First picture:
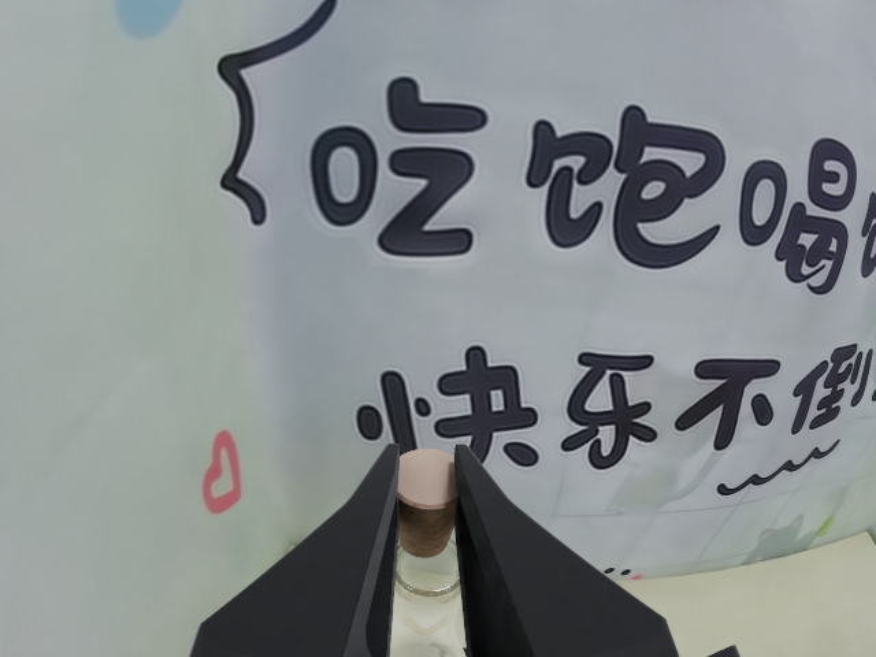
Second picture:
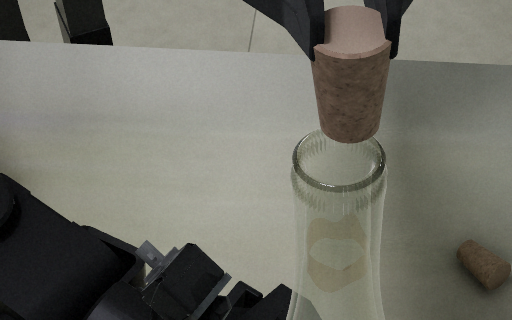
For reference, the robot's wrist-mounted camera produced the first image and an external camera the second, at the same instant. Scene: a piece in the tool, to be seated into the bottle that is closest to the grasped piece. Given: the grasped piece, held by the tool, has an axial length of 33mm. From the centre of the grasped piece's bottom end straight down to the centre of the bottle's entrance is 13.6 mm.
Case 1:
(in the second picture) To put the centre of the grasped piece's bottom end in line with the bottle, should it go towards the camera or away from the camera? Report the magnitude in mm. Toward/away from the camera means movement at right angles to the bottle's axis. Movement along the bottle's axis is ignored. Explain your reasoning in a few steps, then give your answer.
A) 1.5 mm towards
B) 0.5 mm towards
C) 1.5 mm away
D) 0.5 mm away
The second picture: leading end at (349, 125), bottle at (338, 155)
The first picture: leading end at (423, 538), bottle at (429, 562)
Let g be the gap along the axis, d the offset away from the second picture's camera, and s the offset to the right in the second picture
s ≈ 2.8 mm
In the second picture it looks 8.5 mm out along the axis: 0.71 g + 0.71 d - 0.01 s = 8.5
In the first picture it looks 8.1 mm out along the axis: 0.5 g - 0.86 d + 0.03 s = 8.1
Solving: g = 13.5 mm, d = -1.5 mm
Final answer: C

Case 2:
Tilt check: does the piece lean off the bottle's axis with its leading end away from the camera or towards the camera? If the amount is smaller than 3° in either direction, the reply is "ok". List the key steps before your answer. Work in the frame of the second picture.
If it were straight, the piece would be seen about 47° from end-on
It's seen about 48° from end-on
Its back end leans 48 - 47 = 1° away from the camera, so its leading end points towards the camera
Final answer: ok

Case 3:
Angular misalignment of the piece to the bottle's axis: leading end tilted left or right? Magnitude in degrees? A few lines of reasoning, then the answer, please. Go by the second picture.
Leading end at (349, 125)
30 mm back along its center line: (350, 39)
If it were straight, that would be at (352, 41)
The difference has a component of 2.6 px left
At about 3.87 px/mm, that's 2.6 / 3.87 = 0.7 mm
Its back end leans asin(0.7 / 30) = 1° that way, so its leading end points right
Final answer: 1° right
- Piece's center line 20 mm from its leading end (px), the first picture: (426, 503)
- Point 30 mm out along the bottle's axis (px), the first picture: (433, 514)
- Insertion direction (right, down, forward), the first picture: [-0.05, 0.90, 0.43]
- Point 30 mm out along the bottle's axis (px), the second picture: (341, 77)
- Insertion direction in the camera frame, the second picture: [0.05, 0.70, 0.71]
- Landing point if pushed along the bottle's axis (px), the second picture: (348, 158)
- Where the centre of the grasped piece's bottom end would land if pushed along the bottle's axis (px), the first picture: (422, 558)
